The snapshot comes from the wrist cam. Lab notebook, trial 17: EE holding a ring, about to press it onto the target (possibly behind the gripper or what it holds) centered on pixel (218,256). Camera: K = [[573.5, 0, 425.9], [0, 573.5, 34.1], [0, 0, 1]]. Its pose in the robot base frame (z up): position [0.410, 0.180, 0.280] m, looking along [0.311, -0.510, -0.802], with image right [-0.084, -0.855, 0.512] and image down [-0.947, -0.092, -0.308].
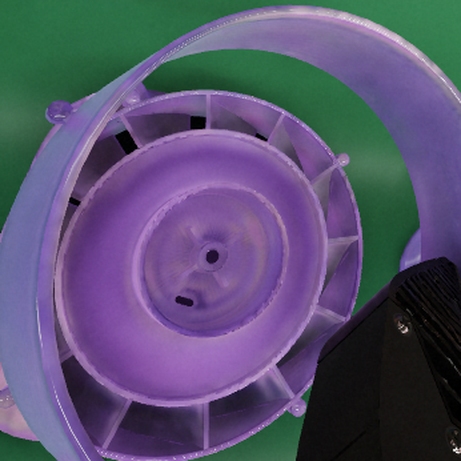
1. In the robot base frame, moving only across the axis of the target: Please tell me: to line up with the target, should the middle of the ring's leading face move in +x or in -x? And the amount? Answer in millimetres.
-x, 3.3 mm
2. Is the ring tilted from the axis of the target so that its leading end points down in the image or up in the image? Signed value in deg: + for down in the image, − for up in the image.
1
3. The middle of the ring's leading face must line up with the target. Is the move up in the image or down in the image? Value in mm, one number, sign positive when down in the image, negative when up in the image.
3.6
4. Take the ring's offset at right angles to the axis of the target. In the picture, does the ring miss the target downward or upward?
It misses upward in the picture.
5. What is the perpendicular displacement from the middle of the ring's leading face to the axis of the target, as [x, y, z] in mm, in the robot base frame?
[-3.3, 3.6, 0.0]
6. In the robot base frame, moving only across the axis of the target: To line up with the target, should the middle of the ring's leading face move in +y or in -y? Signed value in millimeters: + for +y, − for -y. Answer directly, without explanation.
3.6
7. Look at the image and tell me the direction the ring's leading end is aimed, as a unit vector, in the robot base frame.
[0.00, 0.11, -0.99]
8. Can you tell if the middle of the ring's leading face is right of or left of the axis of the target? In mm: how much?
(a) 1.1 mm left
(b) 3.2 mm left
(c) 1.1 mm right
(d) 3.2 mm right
d
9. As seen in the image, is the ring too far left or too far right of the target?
Too far right
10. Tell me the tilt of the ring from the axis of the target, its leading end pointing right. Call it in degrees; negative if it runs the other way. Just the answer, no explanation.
-6
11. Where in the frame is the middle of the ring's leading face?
(256, 243)
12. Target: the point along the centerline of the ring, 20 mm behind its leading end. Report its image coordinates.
(284, 242)
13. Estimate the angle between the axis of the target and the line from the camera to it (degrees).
12°
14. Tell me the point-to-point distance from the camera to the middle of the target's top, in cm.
22.4 cm
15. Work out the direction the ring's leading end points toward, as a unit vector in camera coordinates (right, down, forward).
[-0.60, 0.30, 0.74]
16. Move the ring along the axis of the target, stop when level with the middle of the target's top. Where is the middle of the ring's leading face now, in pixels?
(229, 245)
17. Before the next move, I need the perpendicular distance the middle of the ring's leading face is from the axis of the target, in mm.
4.8 mm
